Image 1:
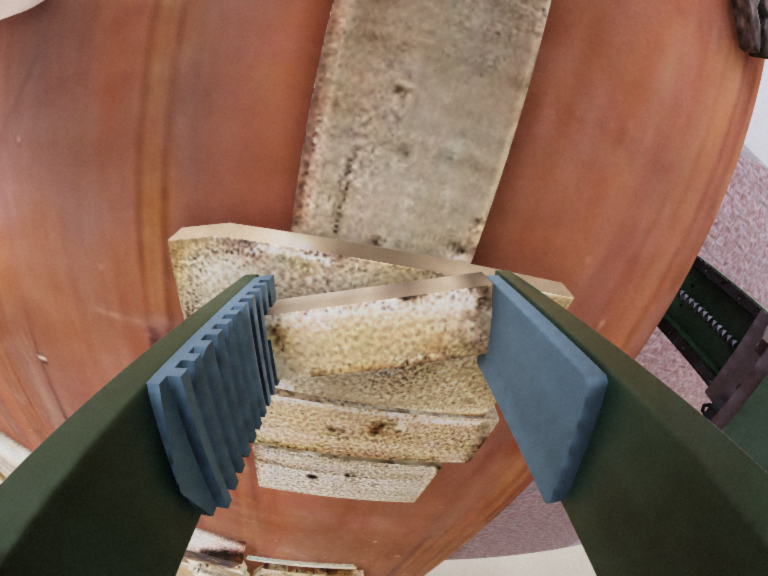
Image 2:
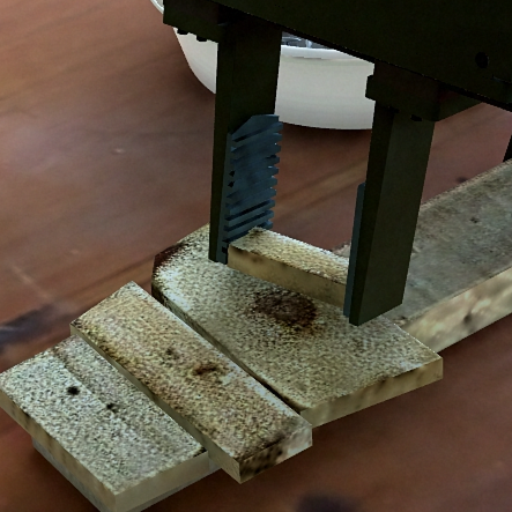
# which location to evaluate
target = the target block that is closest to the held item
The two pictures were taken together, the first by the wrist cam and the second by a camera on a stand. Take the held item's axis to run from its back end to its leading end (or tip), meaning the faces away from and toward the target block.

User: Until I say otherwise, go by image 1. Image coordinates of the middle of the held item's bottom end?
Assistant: [378, 318]

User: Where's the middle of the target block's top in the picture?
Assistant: [363, 340]

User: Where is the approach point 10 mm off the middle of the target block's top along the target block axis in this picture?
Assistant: [362, 367]

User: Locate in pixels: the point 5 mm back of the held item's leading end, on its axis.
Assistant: [378, 328]

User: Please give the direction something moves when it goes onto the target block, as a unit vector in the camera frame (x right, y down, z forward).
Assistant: [-0.04, -0.51, 0.86]

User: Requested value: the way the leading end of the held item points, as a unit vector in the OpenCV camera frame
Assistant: [-0.03, -0.35, 0.93]

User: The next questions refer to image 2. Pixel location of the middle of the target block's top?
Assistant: [274, 306]

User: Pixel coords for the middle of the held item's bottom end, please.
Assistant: [304, 280]

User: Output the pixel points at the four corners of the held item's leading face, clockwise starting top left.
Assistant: [226, 267], [253, 248], [384, 295], [358, 315]

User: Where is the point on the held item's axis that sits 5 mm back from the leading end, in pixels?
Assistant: [305, 267]

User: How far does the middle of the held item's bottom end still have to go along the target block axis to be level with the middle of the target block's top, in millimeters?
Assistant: 5.5 mm

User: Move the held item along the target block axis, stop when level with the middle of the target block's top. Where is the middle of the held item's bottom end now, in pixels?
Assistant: [305, 294]

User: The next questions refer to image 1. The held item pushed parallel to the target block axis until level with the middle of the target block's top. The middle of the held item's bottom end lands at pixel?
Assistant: [377, 305]

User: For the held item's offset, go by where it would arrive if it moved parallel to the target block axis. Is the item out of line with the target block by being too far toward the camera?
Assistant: Yes

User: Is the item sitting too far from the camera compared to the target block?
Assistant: No

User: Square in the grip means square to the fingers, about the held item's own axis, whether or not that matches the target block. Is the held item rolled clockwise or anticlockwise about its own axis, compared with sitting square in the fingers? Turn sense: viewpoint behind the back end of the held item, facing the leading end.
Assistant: anticlockwise

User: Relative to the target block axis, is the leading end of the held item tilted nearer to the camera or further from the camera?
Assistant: further

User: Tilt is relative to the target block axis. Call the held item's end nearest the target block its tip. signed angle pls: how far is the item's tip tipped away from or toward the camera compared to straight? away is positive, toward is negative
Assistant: +10°

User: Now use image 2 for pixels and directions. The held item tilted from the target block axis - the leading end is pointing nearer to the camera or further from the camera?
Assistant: nearer

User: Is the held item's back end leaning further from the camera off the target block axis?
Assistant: yes
